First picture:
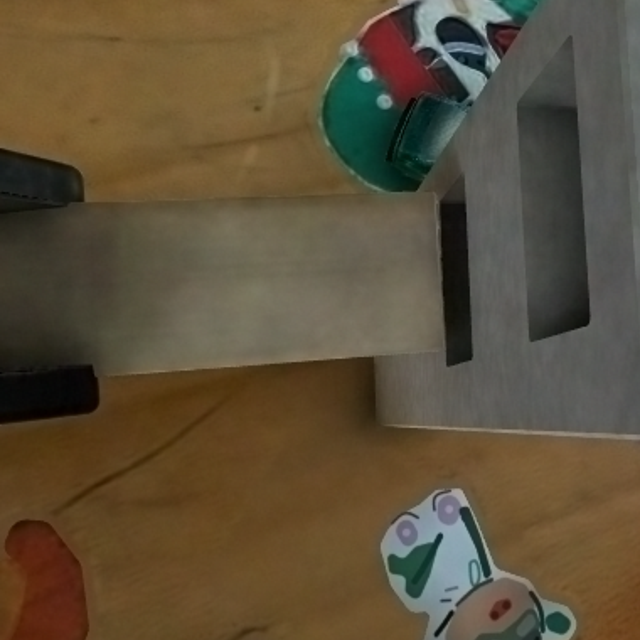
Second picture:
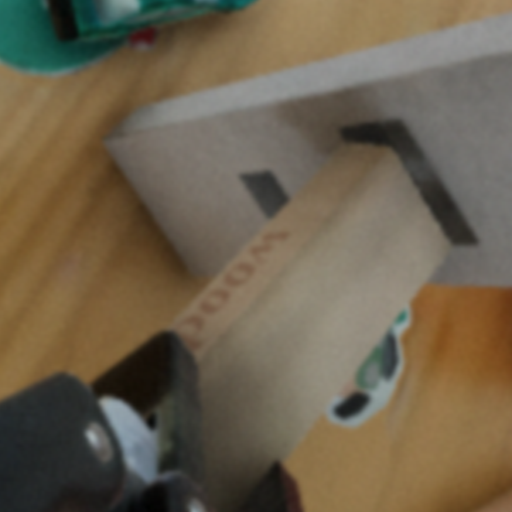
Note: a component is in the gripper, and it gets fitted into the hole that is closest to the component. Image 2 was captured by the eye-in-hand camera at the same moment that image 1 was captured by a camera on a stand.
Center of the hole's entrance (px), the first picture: (454, 274)
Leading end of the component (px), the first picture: (437, 273)
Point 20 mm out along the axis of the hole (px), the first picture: (331, 273)
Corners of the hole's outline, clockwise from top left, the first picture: (464, 169), (472, 359), (446, 367), (439, 201)
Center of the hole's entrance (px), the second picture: (406, 184)
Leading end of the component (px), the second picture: (398, 193)
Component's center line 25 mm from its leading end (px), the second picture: (318, 286)
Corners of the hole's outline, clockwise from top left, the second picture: (336, 128), (401, 117), (481, 244), (411, 245)
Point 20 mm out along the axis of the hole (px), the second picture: (350, 253)
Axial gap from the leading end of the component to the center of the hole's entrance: 3 mm
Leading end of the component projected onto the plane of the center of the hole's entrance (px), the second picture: (406, 184)
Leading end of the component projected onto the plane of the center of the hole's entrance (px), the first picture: (454, 273)

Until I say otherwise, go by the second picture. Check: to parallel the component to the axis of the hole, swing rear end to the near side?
Yes

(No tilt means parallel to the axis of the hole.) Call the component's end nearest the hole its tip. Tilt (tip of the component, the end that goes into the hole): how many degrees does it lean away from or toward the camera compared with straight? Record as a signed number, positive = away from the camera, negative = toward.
-7°

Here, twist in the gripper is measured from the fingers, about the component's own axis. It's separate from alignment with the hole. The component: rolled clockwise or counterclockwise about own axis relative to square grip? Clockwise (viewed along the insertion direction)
Clockwise

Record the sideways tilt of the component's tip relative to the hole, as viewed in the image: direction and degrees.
Right, 2°

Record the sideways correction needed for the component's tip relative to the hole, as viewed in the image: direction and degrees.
Left, 2°

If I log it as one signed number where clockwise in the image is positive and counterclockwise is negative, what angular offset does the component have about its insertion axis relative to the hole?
6°
